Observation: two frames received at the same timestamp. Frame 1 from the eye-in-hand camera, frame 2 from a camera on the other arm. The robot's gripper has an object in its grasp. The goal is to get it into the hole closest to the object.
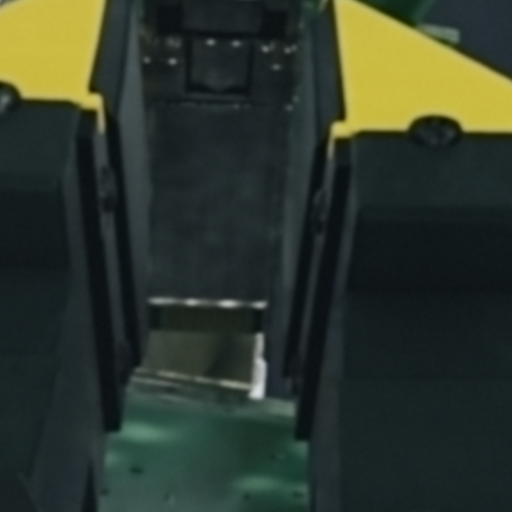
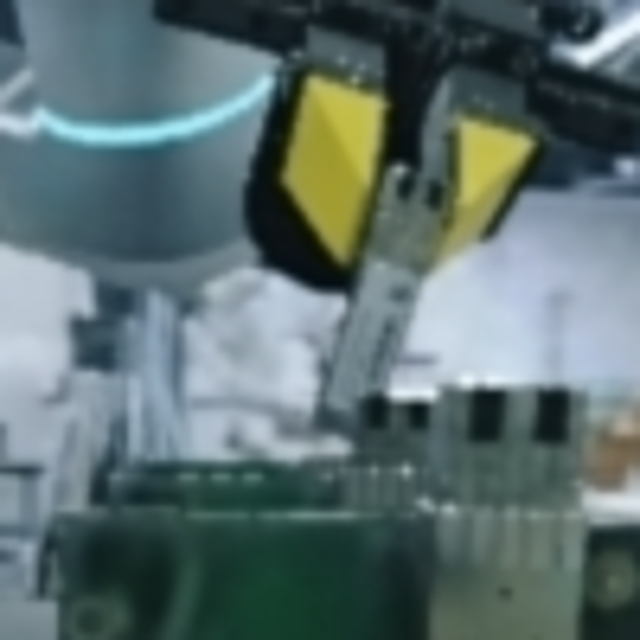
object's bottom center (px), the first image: (206, 332)
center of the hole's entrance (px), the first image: (192, 333)
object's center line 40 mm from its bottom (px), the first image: (219, 67)
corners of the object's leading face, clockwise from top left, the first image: (142, 297), (273, 302), (270, 368), (136, 363)
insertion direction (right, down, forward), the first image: [-0.37, 0.48, 0.79]
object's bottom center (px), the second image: (337, 434)
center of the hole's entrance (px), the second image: (339, 454)
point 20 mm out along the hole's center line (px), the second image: (342, 362)
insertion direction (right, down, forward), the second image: [-0.02, 0.99, 0.13]
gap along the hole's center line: 0.0044 m
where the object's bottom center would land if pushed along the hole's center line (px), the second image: (336, 454)
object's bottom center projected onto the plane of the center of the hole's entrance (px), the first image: (195, 347)
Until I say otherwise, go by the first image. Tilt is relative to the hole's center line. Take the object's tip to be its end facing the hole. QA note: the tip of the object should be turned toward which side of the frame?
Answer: Left
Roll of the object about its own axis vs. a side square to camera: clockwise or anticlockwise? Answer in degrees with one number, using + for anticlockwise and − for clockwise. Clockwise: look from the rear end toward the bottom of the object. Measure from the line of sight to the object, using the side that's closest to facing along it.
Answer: 0
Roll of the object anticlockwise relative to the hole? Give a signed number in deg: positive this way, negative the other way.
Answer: 0
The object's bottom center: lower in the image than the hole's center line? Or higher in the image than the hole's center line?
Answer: lower
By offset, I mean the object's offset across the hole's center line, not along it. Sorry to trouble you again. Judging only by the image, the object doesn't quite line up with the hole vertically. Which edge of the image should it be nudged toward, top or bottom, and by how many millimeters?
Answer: Top, 1.5 mm
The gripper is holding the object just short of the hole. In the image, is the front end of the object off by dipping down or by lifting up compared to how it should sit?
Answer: down
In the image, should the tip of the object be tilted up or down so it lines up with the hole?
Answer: up
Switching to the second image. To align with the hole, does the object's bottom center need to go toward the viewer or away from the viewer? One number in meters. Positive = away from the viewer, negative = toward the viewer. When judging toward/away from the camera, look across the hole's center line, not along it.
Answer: -0.0015
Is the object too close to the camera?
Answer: No.
